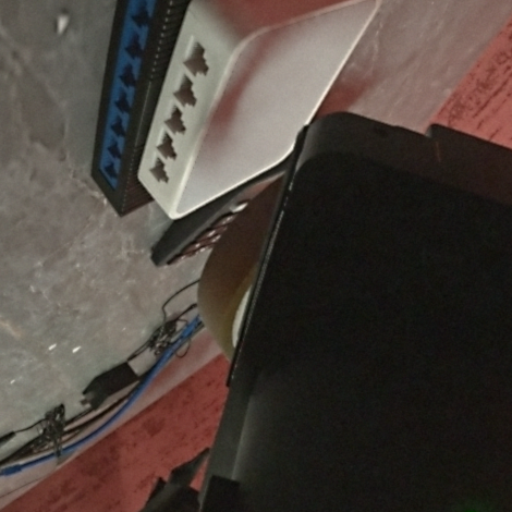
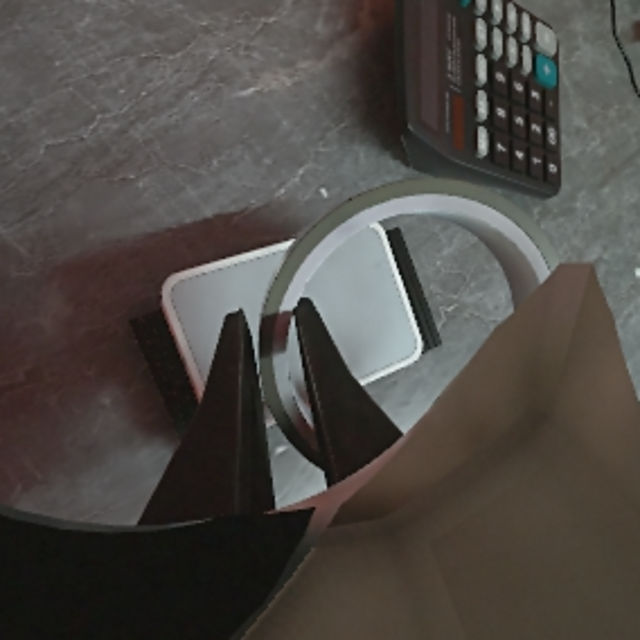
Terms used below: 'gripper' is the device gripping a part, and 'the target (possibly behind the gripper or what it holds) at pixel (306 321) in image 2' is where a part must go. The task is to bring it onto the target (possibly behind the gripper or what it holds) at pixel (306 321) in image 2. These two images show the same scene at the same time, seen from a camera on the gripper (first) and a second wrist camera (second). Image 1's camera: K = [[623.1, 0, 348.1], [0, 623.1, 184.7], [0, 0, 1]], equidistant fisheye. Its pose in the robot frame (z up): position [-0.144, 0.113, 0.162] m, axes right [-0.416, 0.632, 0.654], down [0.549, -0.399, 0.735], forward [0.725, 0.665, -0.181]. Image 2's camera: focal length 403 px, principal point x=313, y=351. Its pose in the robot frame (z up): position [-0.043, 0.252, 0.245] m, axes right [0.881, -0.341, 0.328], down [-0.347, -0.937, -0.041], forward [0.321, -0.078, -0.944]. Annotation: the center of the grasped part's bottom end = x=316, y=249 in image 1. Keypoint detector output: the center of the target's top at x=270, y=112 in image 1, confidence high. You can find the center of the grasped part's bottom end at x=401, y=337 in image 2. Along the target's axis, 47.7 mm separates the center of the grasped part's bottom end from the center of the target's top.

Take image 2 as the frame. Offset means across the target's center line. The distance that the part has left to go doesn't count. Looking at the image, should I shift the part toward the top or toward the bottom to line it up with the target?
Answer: Shift it toward the top of the image.
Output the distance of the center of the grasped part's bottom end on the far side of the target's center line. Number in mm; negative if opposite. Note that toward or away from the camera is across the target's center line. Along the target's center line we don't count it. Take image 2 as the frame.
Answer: 13.6
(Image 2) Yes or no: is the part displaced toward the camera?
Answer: No
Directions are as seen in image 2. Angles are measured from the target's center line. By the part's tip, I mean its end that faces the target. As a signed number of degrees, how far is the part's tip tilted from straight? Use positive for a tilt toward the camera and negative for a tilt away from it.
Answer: -16°
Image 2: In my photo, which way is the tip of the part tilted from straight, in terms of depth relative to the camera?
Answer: Away from the camera
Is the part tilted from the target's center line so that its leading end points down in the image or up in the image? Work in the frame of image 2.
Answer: Up
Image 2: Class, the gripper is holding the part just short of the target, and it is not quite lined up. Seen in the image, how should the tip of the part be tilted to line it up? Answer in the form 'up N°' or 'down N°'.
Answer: down 15°
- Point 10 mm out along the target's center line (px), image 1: x=288, y=132
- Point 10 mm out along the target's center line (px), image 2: x=314, y=319
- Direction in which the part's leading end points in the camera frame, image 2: [-0.12, -0.28, 0.95]
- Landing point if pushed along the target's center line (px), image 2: x=342, y=345
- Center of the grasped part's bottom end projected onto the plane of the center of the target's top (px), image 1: x=230, y=147
